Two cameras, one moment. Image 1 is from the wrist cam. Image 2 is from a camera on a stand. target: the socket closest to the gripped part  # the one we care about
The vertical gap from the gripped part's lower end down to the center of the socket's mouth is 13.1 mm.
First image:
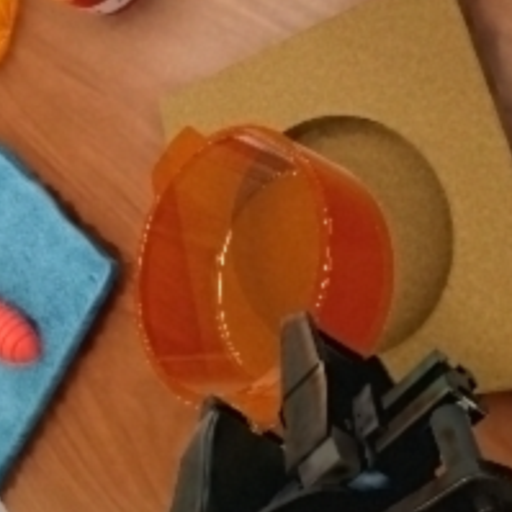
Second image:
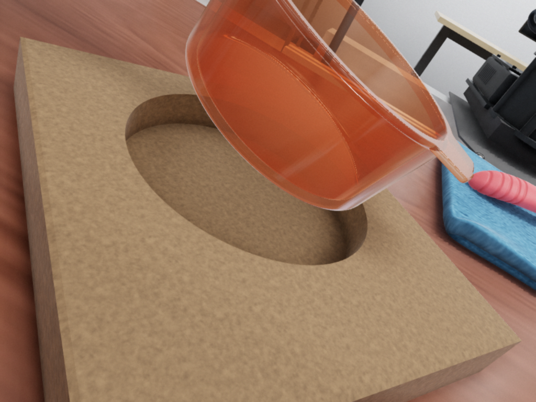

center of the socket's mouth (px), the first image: [330, 233]
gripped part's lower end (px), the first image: [296, 275]
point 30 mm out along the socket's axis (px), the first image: [289, 231]
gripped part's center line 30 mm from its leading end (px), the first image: [234, 261]
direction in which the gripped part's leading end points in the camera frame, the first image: [0.73, 0.29, 0.62]
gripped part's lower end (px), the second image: [281, 117]
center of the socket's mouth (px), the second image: [256, 165]
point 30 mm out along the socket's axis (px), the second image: [297, 88]
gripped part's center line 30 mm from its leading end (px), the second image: [343, 55]
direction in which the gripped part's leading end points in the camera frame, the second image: [-0.64, 0.55, 0.54]
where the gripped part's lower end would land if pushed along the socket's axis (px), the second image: [265, 147]
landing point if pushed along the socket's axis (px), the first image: [313, 274]

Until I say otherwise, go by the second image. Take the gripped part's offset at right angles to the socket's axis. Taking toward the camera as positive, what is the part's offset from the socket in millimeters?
-16.2 mm

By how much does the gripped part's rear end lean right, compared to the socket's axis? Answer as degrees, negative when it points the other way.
15

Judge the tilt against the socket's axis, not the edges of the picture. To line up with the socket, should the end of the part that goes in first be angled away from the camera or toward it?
toward

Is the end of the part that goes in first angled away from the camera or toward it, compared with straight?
away

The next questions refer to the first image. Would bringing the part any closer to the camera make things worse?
No

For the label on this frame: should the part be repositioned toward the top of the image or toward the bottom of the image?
Top

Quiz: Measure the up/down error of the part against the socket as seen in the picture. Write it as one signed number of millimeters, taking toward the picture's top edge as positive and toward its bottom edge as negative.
-14.6 mm
